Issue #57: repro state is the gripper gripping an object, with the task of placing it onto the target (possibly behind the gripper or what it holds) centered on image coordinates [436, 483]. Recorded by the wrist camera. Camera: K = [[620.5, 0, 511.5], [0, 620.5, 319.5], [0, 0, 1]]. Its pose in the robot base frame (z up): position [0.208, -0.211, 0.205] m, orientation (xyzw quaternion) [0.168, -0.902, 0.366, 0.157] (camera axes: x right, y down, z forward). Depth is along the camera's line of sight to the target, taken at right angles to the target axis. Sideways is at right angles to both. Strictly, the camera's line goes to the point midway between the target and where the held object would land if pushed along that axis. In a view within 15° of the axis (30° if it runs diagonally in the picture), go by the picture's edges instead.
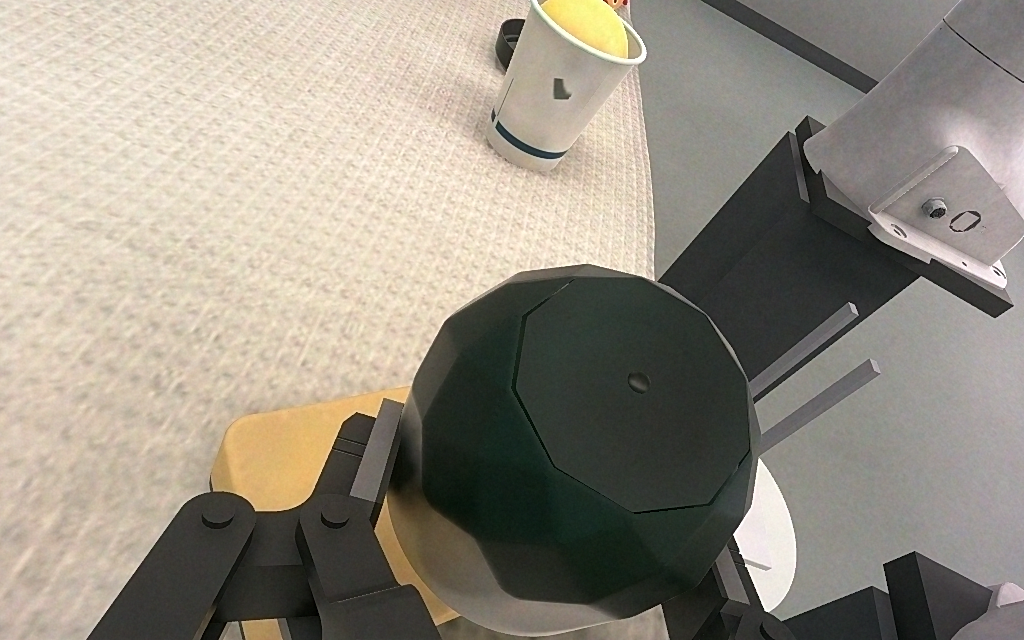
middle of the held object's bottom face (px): [529, 476]
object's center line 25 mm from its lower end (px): [560, 449]
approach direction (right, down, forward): [-0.41, 0.61, 0.68]
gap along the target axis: 37.0 mm
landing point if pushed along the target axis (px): [478, 529]
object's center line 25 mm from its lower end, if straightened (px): [573, 431]
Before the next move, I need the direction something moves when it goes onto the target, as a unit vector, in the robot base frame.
[0.00, 0.00, -1.00]
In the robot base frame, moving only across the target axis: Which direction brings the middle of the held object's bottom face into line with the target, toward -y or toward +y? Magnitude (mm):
-y, 9.1 mm
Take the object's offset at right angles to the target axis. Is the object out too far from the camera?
No
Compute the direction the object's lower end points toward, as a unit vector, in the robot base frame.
[-0.10, -0.23, -0.97]
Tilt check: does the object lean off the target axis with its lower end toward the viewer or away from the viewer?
away
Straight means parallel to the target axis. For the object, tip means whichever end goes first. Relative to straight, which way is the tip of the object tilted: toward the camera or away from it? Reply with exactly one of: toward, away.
away
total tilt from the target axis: 14.6 degrees
